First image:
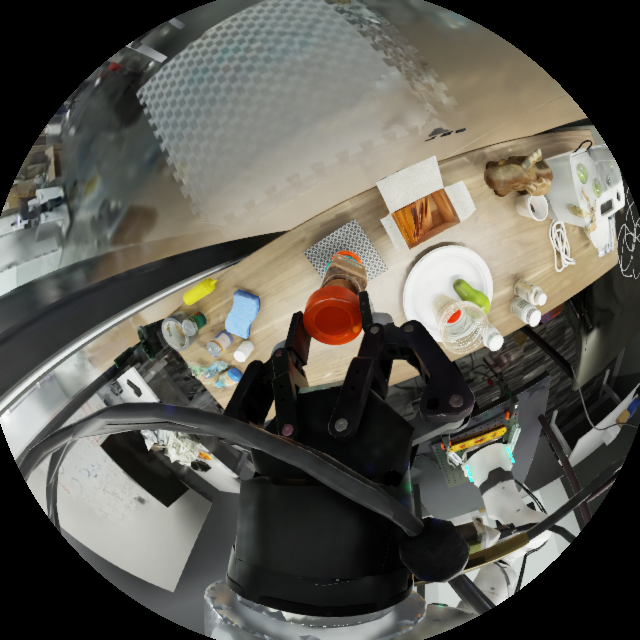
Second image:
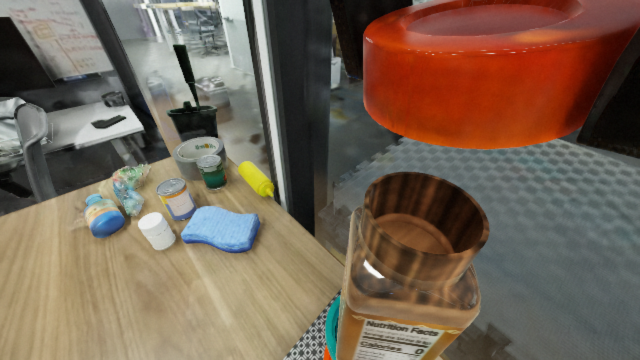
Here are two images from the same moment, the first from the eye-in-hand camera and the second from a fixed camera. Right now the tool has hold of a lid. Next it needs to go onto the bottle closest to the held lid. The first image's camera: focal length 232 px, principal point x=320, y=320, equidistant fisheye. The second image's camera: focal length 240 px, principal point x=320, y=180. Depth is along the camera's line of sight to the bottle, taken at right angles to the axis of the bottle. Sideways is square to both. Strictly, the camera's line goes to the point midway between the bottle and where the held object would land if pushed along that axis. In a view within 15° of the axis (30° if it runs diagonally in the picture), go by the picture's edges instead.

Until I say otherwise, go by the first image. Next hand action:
Swing the lid's back end 3.0° to the left and 9.9° toward the viewer, pivoting on its leading end. Shift the lid 2.2 mm to the right. Then slide it straight on.
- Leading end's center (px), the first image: x=334, y=311
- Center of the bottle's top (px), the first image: x=340, y=297
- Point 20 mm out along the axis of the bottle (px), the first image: x=338, y=304
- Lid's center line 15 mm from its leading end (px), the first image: x=333, y=322
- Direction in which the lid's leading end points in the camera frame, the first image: [0.12, -0.56, 0.82]
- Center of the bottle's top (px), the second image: x=423, y=207
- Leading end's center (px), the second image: x=461, y=91
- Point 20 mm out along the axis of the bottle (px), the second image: x=444, y=154
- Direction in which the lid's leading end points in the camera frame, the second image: [0.17, 0.72, 0.67]
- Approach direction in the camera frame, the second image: [0.00, 0.77, 0.63]
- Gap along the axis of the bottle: 35.6 mm
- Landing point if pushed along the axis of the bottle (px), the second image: x=420, y=202
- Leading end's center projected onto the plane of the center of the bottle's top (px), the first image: x=337, y=296
